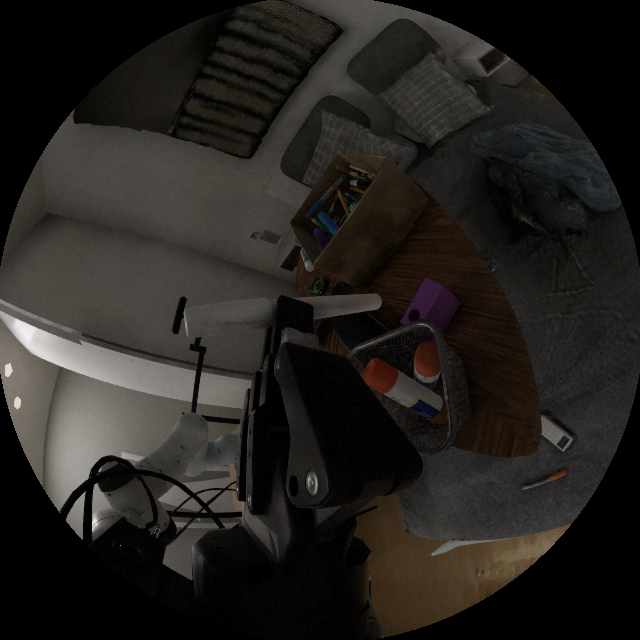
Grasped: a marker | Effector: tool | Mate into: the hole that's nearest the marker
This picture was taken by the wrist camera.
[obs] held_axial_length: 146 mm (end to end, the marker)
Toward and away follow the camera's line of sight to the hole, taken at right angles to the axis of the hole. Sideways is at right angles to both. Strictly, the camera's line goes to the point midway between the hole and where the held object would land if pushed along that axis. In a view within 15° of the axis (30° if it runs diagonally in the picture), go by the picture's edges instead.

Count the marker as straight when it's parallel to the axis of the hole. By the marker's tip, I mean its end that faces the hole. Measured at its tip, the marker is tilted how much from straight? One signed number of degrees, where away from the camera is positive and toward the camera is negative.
+13°

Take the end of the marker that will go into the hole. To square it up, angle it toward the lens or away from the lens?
Toward the lens

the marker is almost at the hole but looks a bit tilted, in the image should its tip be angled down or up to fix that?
its tip should be angled down.

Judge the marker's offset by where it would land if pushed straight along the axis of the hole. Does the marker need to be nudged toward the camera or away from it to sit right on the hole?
Away from it

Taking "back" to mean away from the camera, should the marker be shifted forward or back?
back

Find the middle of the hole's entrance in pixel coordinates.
[413, 315]

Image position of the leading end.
[375, 301]

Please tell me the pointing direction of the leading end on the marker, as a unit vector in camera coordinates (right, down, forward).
[0.78, -0.12, 0.61]

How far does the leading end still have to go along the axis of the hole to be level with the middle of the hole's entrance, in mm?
65.5 mm

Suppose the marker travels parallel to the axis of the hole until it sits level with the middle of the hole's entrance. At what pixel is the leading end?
[414, 321]

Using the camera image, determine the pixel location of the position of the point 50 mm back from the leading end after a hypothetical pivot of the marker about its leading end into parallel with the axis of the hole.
[330, 279]
